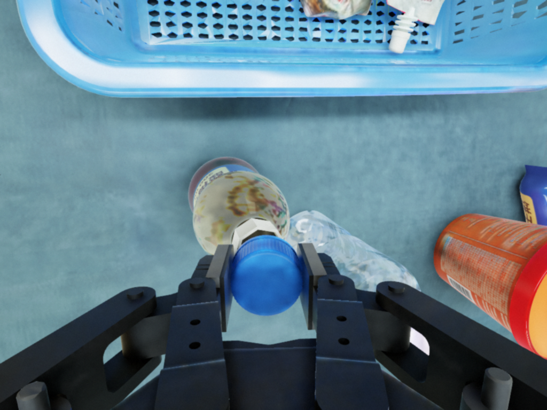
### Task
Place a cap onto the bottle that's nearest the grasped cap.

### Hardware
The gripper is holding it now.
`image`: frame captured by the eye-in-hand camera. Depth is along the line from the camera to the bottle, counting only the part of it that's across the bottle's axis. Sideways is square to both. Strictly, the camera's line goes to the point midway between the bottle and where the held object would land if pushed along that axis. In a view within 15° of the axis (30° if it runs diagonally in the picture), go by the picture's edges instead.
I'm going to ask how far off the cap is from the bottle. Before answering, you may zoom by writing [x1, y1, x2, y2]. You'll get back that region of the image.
[200, 220, 330, 350]
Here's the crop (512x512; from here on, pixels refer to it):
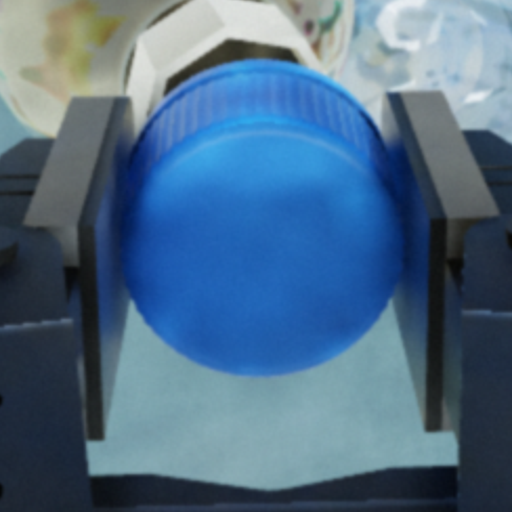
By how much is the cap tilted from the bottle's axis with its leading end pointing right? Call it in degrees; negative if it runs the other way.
10
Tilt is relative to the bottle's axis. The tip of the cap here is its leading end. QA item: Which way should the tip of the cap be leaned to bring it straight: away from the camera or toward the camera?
The tip should be leaned 5° toward the camera.
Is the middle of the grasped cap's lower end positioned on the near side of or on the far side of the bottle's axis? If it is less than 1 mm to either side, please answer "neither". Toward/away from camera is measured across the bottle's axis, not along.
far side
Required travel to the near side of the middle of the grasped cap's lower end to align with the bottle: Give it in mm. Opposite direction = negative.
4.8
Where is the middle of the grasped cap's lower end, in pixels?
(259, 183)
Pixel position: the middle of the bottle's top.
(242, 125)
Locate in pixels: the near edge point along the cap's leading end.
(196, 73)
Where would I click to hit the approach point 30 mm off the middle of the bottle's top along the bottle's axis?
(309, 235)
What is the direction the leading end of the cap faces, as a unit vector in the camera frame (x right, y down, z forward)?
[-0.05, -0.23, 0.97]
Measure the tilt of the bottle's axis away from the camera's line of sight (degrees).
24 deg
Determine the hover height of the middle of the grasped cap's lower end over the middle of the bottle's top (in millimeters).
5.6 mm
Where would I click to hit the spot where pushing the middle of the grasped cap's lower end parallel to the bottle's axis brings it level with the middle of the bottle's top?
(248, 165)
